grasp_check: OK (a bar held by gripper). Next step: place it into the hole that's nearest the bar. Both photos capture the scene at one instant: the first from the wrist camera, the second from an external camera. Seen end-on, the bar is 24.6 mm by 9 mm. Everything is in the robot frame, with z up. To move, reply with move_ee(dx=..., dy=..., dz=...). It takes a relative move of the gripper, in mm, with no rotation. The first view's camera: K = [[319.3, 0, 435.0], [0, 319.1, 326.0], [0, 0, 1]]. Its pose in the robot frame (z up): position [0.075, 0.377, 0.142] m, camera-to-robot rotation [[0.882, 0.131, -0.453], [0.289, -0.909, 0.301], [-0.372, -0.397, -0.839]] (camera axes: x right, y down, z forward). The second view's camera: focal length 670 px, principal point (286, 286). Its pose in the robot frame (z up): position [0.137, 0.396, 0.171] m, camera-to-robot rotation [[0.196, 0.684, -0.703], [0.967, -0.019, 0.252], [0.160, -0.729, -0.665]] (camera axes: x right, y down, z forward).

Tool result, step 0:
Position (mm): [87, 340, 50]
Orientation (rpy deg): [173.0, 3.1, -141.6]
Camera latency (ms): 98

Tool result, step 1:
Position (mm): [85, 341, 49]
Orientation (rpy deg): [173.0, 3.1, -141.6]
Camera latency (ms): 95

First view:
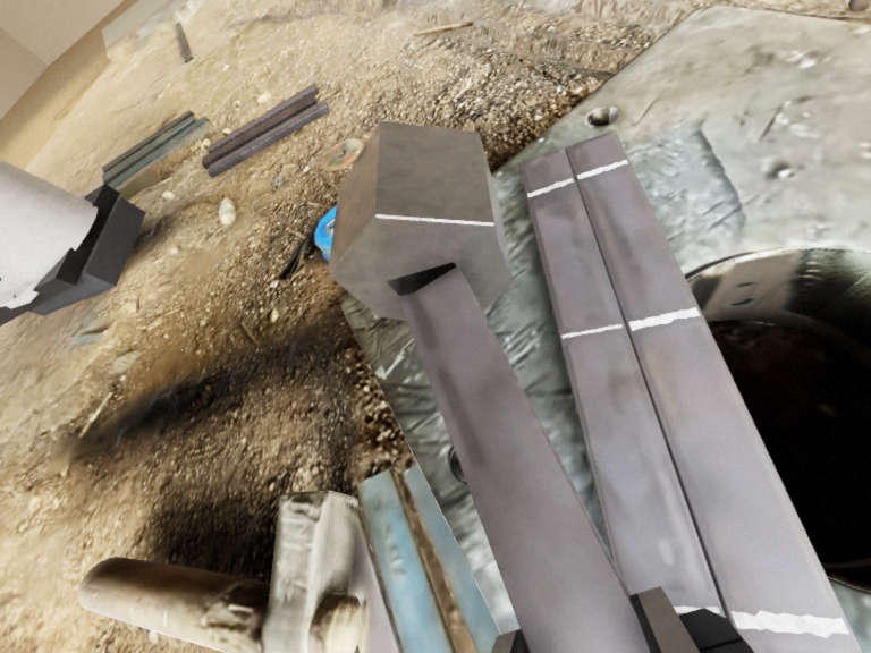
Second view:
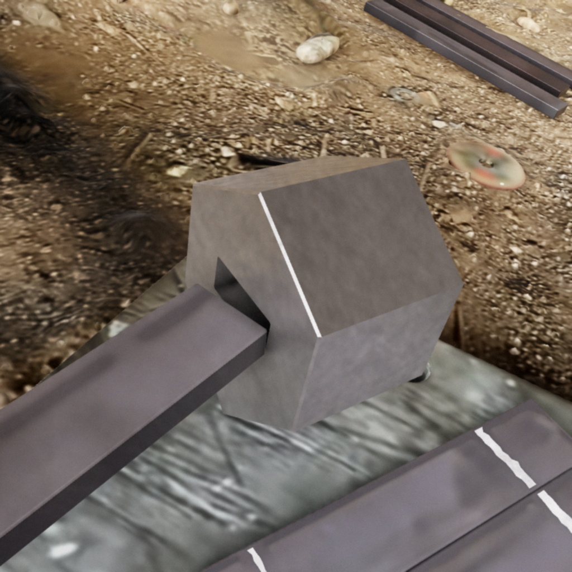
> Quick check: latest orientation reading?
[173.0, 3.1, -141.6]
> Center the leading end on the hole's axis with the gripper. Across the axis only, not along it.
move_ee(dx=-3, dy=-1, dz=1)
